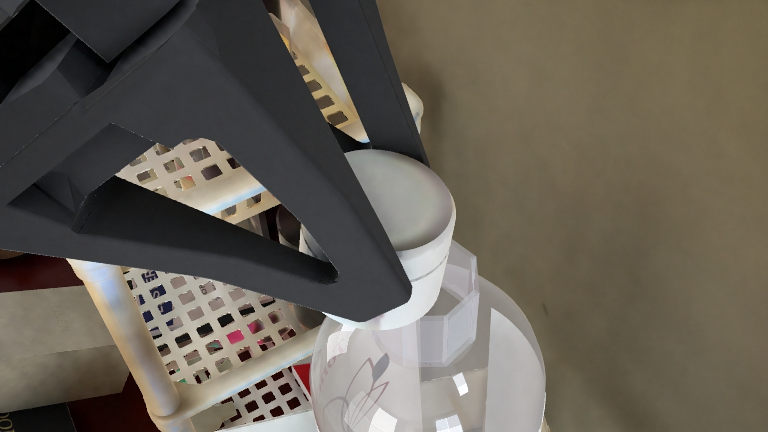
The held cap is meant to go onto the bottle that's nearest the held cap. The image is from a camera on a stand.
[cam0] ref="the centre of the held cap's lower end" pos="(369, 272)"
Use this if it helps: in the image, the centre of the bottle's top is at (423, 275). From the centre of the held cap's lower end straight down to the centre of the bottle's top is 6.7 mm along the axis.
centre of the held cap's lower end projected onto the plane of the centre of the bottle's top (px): (370, 289)
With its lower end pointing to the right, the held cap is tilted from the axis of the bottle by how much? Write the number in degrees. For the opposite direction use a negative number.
-9.3
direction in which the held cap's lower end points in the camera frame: [-0.14, 0.70, 0.70]
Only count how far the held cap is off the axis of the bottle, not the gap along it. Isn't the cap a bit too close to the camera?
Yes
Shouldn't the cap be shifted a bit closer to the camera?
No
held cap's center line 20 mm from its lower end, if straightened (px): (366, 215)
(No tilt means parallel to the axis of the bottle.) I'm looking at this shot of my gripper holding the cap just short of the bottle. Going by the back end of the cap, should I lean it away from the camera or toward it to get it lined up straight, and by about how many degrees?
Toward the camera, 5.4°
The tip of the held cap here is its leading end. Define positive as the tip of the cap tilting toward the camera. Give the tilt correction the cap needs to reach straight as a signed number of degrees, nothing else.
-5.4
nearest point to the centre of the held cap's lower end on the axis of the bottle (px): (424, 257)
